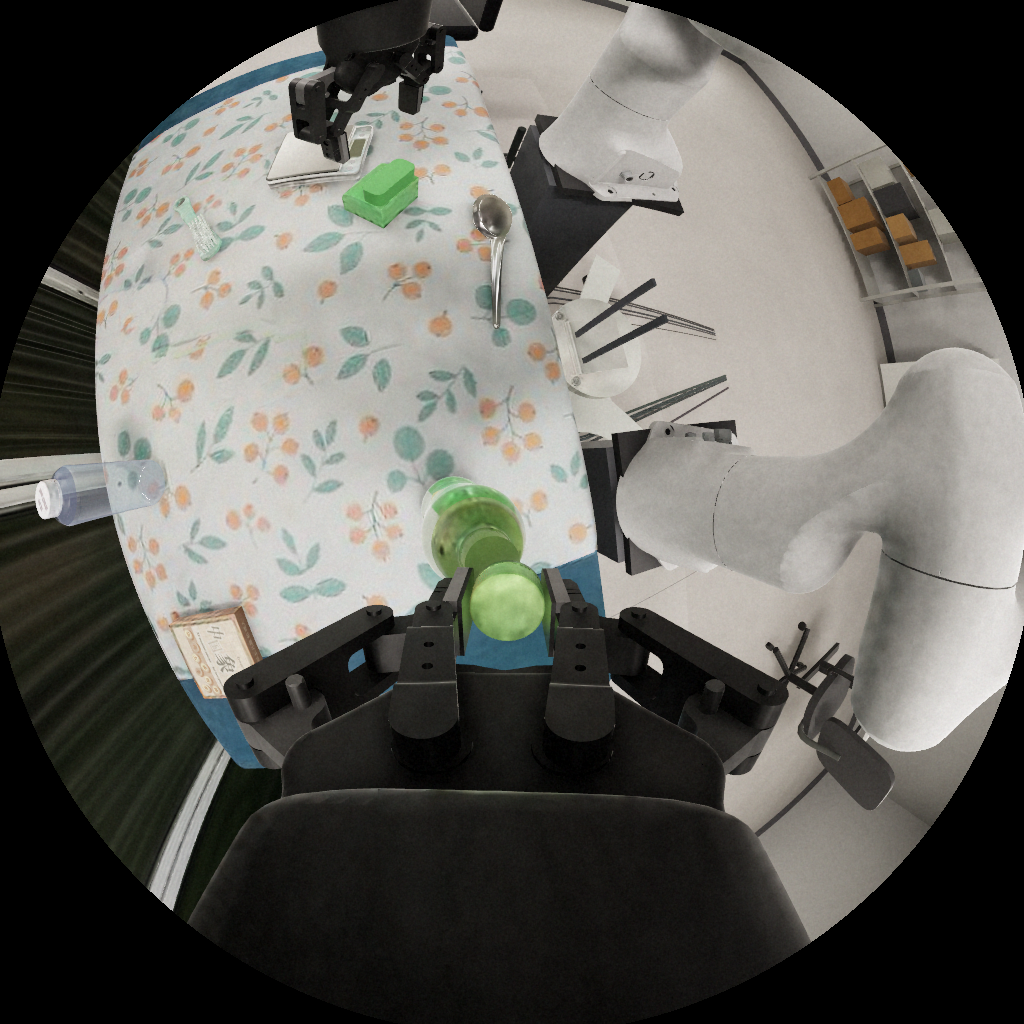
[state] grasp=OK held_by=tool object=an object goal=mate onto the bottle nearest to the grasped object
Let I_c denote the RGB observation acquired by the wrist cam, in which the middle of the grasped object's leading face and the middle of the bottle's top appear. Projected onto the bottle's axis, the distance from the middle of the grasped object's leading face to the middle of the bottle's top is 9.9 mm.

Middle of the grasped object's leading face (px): (507, 593)
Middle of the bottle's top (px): (492, 563)
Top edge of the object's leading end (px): (507, 559)
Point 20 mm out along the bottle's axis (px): (502, 577)
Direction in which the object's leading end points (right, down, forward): [0.01, -0.15, 0.99]
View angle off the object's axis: 21°
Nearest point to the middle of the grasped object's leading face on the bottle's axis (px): (497, 570)
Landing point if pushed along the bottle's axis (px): (502, 585)

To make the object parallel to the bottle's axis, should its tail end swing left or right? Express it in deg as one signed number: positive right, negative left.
14

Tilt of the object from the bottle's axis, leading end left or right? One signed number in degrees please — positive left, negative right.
-14

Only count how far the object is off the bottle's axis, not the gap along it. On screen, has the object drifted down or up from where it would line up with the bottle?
Down

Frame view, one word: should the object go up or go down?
up
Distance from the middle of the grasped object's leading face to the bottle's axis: 12 mm
